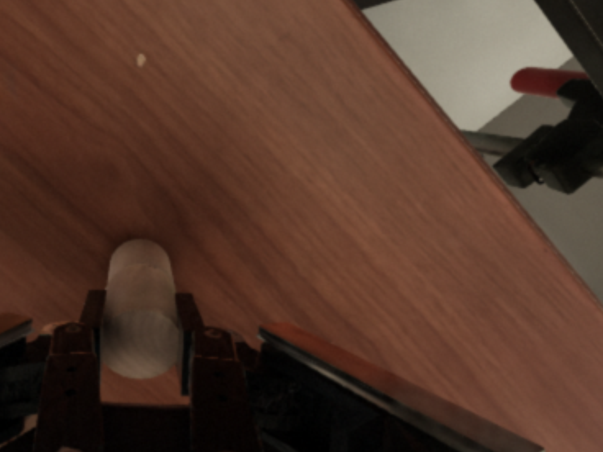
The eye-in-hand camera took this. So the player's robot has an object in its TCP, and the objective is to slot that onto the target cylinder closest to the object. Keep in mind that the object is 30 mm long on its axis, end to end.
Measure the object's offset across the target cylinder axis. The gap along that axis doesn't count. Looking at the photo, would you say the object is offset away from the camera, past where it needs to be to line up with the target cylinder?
No
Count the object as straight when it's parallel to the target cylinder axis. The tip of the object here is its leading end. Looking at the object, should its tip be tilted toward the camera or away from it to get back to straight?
away
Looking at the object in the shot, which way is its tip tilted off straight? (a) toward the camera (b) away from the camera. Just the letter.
a
